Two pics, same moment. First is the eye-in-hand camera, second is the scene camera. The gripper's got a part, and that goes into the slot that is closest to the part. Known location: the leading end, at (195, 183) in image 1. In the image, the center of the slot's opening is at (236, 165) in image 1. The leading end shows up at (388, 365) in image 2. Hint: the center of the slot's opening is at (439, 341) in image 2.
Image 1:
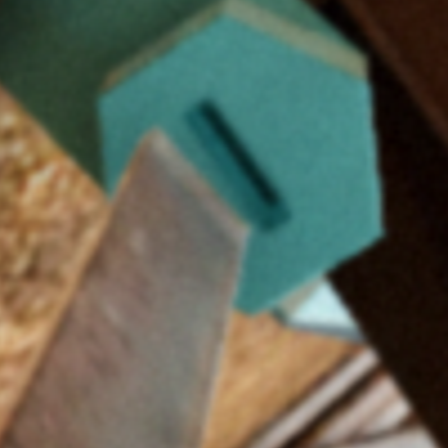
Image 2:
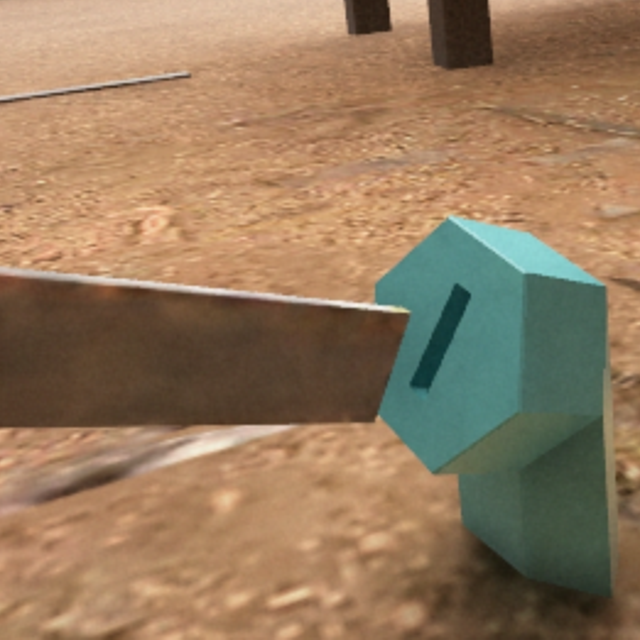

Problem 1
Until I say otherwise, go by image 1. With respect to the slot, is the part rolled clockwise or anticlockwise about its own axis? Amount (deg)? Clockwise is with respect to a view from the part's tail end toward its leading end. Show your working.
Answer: Across its leading end, its midline runs from (148, 131) to (242, 235)
Matched to the slot, that would run from (155, 126) to (235, 240)
So it's rolled about 7° anticlockwise
=> Anticlockwise, 7 deg

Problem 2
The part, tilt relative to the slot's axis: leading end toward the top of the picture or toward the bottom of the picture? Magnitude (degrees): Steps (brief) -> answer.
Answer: Leading end at (195, 183)
50 mm back along its center line: (164, 271)
If it were straight, that would be at (168, 277)
The difference has a component of 5.6 px toward the top of the picture
At about 8.54 px/mm, that's 5.6 / 8.54 = 0.7 mm
Its tail end leans asin(0.7 / 50) = 1° that way, so its leading end points toward the bottom of the picture
=> Down, 1 deg
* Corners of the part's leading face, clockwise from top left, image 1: (140, 138), (156, 124), (251, 228), (234, 242)
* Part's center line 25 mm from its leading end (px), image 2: (246, 359)
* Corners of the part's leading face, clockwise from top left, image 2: (401, 306), (412, 313), (375, 424), (365, 416)
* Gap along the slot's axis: 12.4 mm
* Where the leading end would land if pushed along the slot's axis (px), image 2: (446, 369)
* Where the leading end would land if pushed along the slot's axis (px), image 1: (200, 164)
